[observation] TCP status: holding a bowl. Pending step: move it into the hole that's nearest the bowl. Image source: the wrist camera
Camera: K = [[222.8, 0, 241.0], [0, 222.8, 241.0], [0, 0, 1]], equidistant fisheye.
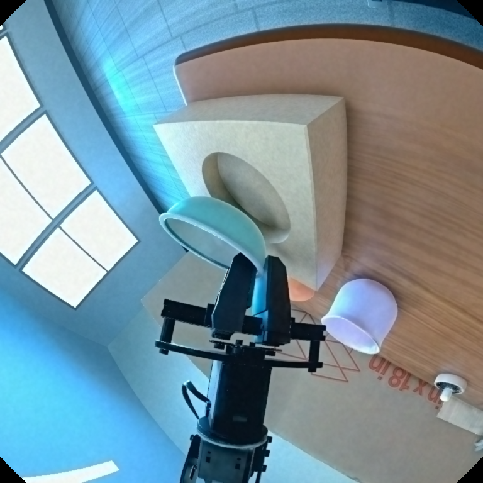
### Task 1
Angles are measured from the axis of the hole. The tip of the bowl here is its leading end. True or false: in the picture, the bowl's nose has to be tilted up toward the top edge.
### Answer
False
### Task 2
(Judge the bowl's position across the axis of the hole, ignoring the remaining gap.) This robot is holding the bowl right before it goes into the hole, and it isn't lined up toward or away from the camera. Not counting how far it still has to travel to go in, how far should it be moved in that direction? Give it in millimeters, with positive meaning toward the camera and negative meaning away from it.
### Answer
+14 mm
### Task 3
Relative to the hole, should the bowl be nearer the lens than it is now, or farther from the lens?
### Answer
Nearer
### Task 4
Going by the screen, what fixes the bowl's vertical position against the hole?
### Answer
Bring it higher
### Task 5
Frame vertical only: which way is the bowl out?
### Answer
Toward the bottom
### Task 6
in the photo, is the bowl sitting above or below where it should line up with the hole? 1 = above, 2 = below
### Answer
2
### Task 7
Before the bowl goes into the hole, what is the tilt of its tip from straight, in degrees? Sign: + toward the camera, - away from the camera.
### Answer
-2°
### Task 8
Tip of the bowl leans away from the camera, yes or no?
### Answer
Yes
